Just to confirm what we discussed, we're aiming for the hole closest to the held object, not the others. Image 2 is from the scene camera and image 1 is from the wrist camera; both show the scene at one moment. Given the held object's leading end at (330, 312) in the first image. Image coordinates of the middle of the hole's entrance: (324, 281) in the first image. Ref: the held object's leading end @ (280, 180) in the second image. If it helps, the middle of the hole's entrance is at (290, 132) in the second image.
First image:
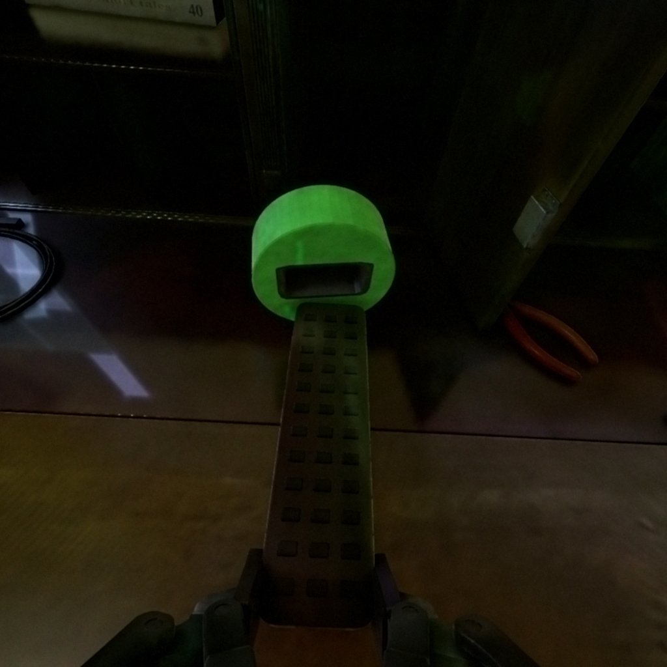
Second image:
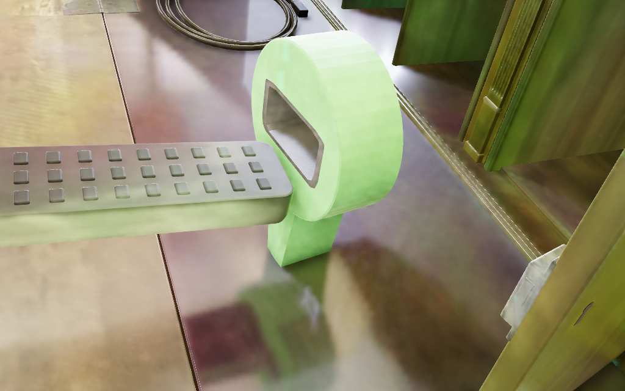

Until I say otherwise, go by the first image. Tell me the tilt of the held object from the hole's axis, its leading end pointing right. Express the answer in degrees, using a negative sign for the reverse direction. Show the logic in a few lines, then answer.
Leading end at (330, 312)
50 mm back along its center line: (327, 372)
If it were straight, that would be at (339, 376)
The difference has a component of 11.3 px left
At about 1.66 px/mm, that's 11.3 / 1.66 = 6.8 mm
Its back end leans asin(6.8 / 50) = 8° that way, so its leading end points right
Answer: 8
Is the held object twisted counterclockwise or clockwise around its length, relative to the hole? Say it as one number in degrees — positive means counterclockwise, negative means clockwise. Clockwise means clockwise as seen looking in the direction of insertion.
-1
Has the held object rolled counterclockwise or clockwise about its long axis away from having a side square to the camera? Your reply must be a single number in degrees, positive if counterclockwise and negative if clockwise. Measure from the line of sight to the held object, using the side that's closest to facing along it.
-1
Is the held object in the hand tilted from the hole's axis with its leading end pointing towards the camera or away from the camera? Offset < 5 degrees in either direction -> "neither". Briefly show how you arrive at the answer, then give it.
Leading end at (330, 312)
50 mm back along its center line: (327, 372)
If it were straight, that would be at (339, 376)
The difference has a component of 4.5 px towards the camera
At about 0.79 px/mm, that's 4.5 / 0.79 = 5.7 mm
Its back end leans asin(5.7 / 50) = 7° that way, so its leading end points away from the camera
Answer: Away
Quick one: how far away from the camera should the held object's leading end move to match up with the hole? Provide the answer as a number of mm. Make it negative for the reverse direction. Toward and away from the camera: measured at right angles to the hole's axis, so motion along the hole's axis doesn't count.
-26.4
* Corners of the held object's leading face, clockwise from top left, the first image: (301, 300), (360, 304), (357, 323), (302, 319)
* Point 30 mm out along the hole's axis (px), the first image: (330, 318)
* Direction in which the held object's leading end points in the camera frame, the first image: [0.03, -0.76, 0.65]
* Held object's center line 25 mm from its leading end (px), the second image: (233, 183)
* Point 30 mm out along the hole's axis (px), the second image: (234, 144)
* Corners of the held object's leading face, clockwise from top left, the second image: (271, 143), (296, 191), (288, 219), (265, 170)
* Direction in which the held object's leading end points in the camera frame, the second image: [0.91, -0.06, 0.41]
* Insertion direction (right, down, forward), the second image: [0.86, -0.23, 0.45]
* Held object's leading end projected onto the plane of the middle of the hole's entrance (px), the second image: (288, 178)
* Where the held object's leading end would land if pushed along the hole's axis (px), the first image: (329, 306)
